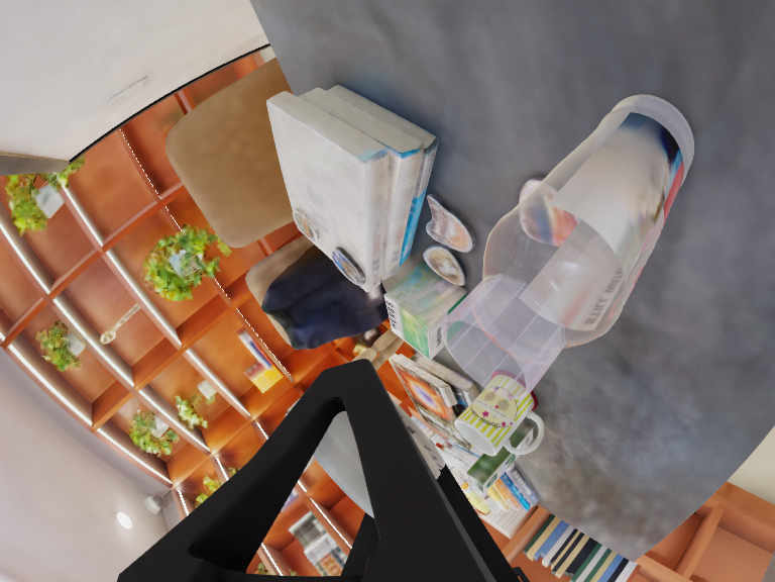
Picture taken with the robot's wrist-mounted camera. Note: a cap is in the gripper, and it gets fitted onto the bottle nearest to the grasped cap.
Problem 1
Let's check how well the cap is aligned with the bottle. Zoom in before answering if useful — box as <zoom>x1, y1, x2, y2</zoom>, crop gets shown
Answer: <zoom>310, 230, 590, 510</zoom>
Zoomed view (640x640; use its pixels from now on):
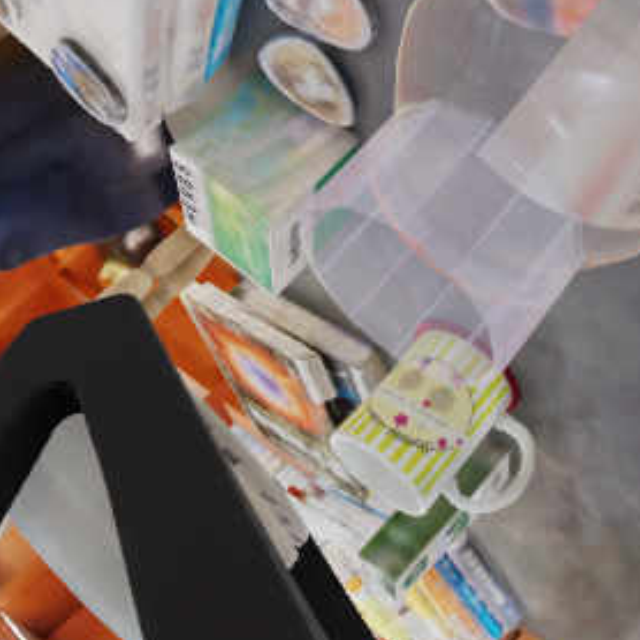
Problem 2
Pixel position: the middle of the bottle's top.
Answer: [395, 298]
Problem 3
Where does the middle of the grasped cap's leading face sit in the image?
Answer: [205, 434]
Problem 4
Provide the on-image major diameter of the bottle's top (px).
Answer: 256 px
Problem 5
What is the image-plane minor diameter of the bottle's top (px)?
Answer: 107 px
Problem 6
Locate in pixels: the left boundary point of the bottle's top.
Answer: [300, 211]
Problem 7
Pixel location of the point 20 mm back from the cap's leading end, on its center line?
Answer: [88, 536]
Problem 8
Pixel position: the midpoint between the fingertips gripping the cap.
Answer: [167, 412]
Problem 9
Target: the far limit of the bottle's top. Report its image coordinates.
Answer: [362, 331]
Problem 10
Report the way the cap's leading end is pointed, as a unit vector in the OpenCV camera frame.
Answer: [0.74, -0.59, 0.32]
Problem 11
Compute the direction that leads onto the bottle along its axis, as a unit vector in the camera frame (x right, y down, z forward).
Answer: [0.70, -0.61, 0.36]
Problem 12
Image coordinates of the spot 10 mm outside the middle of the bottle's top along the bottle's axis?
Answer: [349, 349]
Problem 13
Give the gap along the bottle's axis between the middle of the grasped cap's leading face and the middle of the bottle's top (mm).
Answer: 31.1 mm
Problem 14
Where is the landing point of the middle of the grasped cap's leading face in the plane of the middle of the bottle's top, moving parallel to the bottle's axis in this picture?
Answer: [359, 274]
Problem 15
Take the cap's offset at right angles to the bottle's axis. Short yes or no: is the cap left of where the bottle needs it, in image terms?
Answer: Yes
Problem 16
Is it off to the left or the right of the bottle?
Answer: left
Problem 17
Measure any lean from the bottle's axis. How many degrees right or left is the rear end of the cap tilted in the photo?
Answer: 2.7° left.
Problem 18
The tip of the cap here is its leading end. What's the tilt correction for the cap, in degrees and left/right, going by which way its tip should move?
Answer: 2.7° left
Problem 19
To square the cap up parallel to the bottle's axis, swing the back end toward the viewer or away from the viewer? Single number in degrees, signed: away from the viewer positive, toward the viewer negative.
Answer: -1.5
